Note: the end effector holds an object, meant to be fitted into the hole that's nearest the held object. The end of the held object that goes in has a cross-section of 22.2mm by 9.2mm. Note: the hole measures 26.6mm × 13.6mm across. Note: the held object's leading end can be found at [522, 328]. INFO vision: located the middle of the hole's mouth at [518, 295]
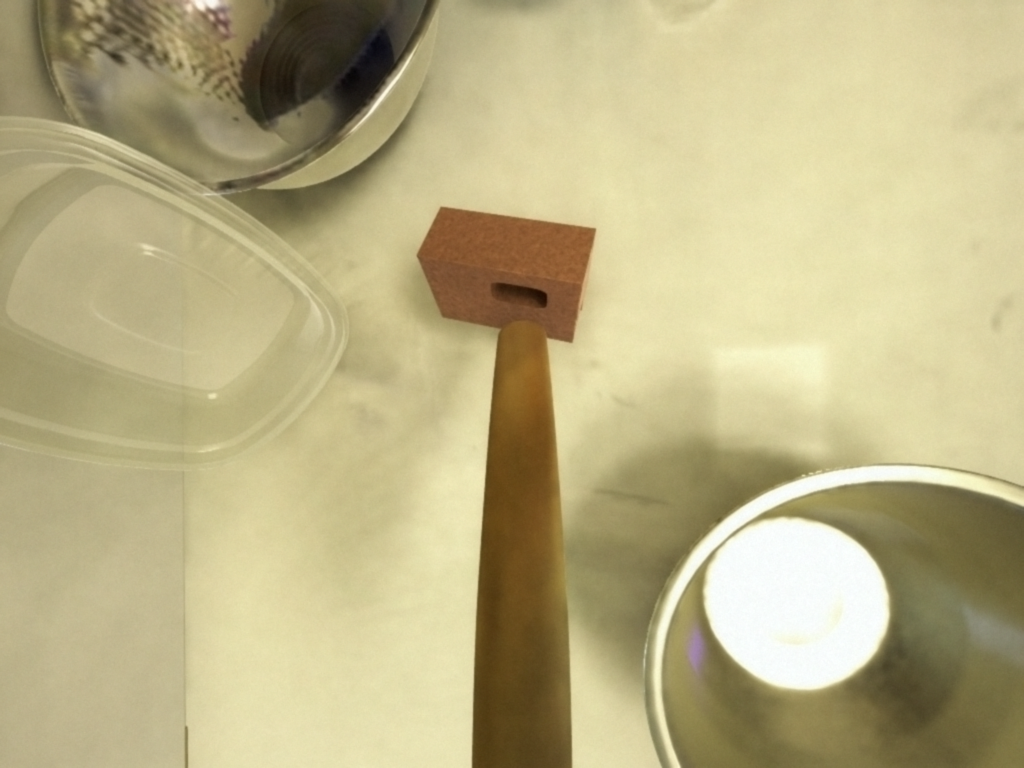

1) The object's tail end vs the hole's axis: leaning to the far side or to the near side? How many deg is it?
15° to the near side

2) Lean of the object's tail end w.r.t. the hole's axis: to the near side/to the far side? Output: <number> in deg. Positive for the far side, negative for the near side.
-15

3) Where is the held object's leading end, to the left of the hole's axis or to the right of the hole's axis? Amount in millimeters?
6.0 mm right

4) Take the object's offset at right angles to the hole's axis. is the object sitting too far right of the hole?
yes

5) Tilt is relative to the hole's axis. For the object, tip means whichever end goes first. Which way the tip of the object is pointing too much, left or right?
It points too much to the left.

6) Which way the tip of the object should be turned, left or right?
It should be turned to the right.
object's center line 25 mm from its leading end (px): [522, 372]
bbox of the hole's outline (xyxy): [490, 282, 547, 308]
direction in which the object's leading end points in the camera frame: [0.02, -0.81, 0.59]
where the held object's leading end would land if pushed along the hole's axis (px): [531, 299]
